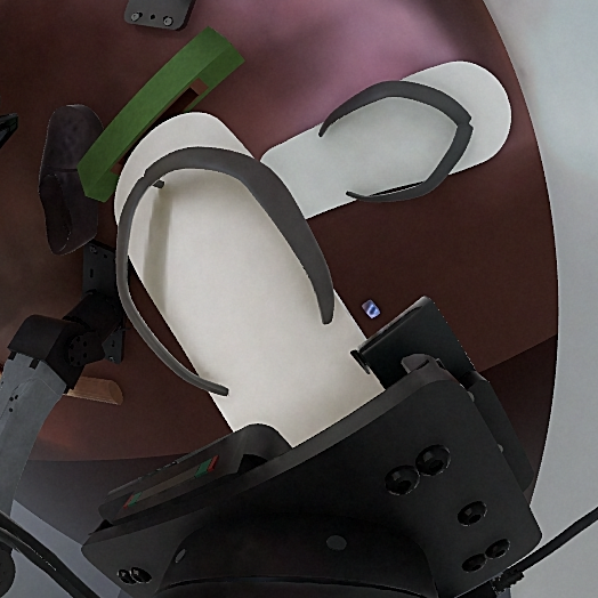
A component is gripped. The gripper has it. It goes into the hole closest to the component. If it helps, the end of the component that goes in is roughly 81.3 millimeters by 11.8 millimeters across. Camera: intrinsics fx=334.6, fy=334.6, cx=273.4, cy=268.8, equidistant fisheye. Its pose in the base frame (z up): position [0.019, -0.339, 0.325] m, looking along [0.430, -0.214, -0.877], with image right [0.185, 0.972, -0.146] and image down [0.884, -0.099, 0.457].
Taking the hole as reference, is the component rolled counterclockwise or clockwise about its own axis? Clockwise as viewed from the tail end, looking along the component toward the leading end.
Clockwise
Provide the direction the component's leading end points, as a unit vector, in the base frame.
[-0.59, -0.52, -0.61]
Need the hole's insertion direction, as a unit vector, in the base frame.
[-0.65, -0.51, -0.56]
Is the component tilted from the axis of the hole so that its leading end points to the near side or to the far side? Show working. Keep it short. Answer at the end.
If it were straight, the component would be seen about 41° from end-on
It's seen about 37° from end-on
Its tail end leans 41 - 37 = 4° to the near side, so its leading end points to the far side
=> Far side
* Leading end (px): [149, 140]
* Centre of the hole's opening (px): [156, 128]
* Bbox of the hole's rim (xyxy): [117, 86, 199, 168]
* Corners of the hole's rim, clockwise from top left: [189, 86], [199, 95], [128, 168], [117, 163]
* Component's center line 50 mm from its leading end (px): [171, 178]
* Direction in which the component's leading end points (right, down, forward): [-0.53, -0.75, 0.40]
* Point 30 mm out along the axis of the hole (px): [170, 150]
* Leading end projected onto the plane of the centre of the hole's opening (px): [147, 136]
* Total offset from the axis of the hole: 9.6 mm
